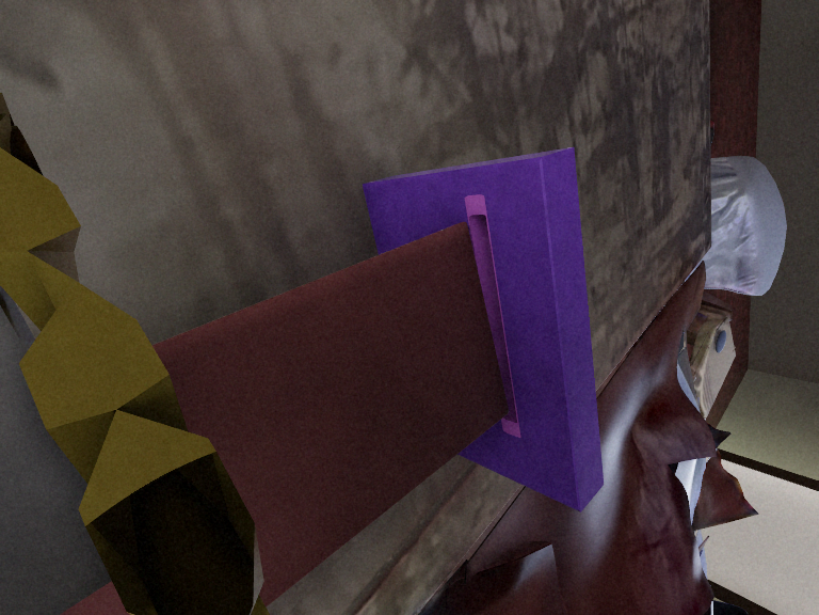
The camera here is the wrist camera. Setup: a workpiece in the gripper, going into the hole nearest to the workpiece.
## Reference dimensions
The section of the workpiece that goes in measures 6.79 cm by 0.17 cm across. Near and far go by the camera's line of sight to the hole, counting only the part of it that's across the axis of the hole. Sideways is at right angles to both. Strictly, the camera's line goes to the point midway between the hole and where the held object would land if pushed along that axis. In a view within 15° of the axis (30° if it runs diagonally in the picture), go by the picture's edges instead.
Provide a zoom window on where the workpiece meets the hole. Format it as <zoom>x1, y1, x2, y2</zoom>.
<zoom>180, 150, 610, 580</zoom>
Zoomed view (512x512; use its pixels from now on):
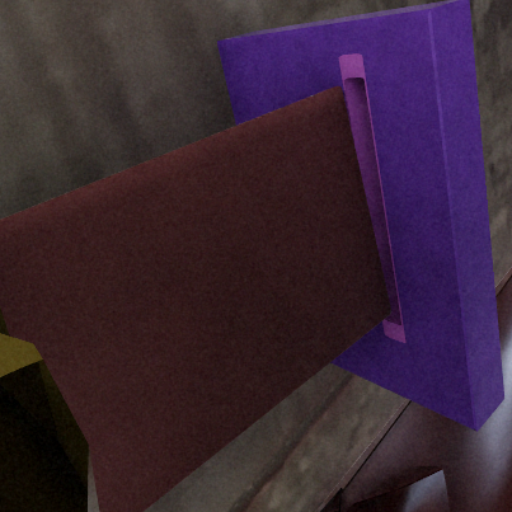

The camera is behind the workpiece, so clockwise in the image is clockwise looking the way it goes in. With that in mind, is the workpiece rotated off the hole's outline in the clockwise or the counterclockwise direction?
It's rotated off in the counterclockwise direction.

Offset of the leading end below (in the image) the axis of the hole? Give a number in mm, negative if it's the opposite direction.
-2

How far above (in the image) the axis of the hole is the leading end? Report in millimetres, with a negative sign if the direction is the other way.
+2

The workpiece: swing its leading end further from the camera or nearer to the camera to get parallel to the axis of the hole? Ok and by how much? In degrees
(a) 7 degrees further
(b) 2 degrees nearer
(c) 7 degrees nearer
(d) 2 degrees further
d
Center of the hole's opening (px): x=374, y=209
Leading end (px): x=368, y=206
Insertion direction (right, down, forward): [0.72, -0.36, 0.59]
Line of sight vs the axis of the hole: 46 degrees
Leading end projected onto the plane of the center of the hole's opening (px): x=371, y=204
